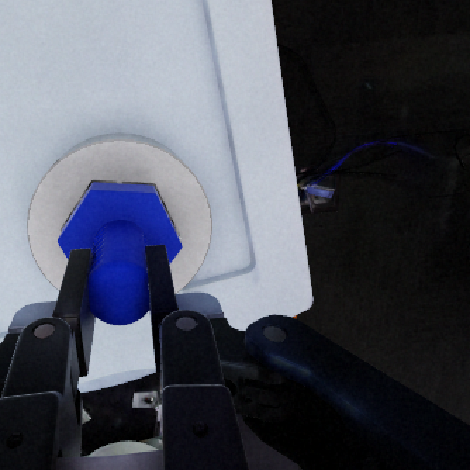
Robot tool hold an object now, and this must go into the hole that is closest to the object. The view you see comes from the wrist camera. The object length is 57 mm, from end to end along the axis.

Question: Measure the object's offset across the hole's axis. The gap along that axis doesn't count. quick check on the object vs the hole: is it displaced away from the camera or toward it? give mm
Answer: toward the camera, 4.5 mm
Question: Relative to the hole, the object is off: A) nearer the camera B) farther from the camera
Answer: A
